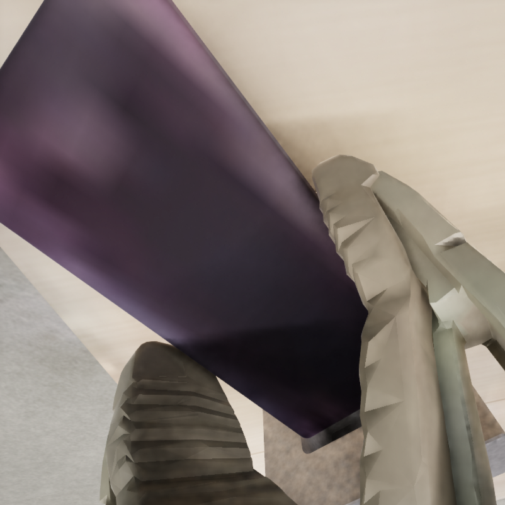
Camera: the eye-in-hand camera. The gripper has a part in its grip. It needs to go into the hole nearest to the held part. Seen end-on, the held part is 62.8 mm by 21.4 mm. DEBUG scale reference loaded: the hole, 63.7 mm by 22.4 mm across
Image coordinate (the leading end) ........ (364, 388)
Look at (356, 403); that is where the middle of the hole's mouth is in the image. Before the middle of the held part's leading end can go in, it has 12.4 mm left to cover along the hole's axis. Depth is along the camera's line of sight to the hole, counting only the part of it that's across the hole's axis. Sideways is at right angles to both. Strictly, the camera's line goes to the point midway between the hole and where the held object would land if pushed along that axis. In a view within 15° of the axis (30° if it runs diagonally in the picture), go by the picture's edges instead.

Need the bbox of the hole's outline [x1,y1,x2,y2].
[297, 350, 431, 456]
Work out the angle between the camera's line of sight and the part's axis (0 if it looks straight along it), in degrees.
47.9 degrees
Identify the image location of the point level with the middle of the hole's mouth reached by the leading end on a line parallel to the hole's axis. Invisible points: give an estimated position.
(377, 401)
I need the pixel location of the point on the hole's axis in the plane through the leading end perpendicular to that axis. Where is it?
(342, 391)
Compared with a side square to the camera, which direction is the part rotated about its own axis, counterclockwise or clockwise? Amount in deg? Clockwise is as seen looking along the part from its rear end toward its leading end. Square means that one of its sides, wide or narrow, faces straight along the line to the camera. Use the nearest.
clockwise, 22.2 degrees
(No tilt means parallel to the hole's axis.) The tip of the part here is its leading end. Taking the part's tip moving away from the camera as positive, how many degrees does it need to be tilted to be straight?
9.0°
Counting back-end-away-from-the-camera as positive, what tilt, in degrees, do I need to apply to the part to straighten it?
-9.0 degrees
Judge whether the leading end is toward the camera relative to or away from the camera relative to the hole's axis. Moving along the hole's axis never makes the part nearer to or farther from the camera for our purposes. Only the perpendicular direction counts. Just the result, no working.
toward
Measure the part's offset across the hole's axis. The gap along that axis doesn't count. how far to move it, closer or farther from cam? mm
farther, 7.6 mm
